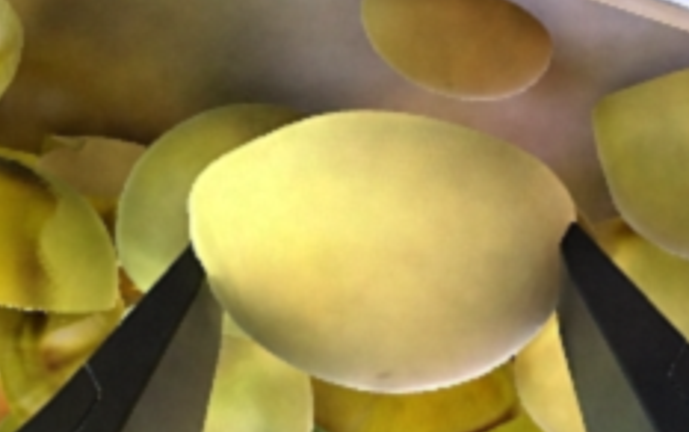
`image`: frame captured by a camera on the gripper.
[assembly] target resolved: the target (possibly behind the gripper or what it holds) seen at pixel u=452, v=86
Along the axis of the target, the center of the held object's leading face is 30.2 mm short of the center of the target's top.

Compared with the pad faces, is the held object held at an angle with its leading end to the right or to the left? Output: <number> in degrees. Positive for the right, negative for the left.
-1.5

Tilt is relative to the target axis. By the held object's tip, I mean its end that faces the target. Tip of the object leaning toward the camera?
No

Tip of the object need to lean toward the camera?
Yes

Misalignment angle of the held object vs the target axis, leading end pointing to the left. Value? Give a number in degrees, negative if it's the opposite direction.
7.5

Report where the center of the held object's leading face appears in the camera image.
(385, 224)

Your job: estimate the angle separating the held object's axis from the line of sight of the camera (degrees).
57.5°

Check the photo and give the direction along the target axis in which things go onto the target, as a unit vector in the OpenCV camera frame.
[0.09, -0.92, 0.38]

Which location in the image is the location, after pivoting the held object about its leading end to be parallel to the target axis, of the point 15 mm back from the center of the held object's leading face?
(378, 306)

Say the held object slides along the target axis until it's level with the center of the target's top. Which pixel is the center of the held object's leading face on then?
(399, 75)

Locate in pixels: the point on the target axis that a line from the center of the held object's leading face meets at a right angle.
(442, 234)
